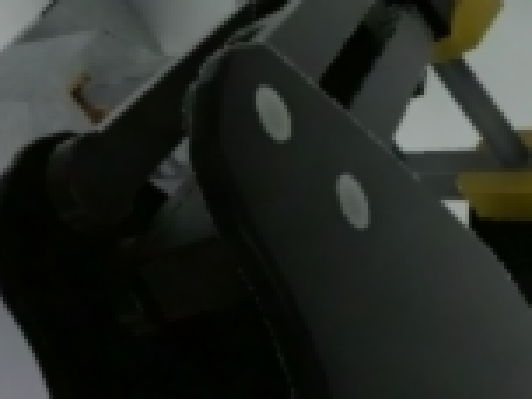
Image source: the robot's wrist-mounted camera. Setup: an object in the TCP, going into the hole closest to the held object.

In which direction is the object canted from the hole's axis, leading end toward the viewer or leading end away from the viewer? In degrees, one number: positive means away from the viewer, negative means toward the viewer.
2
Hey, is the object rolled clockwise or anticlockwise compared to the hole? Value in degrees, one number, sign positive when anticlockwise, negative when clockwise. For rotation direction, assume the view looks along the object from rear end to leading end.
0
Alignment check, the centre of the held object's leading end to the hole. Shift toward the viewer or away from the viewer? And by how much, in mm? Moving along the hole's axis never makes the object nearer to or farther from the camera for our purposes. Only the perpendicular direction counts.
Away, 2 mm
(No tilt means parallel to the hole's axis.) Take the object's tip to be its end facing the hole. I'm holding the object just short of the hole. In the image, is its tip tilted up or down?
Down
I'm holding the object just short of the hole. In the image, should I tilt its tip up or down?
Up
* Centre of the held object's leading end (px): (117, 137)
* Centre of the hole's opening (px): (118, 137)
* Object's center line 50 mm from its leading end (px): (231, 125)
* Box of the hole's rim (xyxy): [69, 75, 165, 198]
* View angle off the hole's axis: 31°
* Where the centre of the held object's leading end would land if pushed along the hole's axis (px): (111, 137)
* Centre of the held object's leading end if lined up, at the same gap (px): (124, 137)
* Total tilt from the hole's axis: 4°
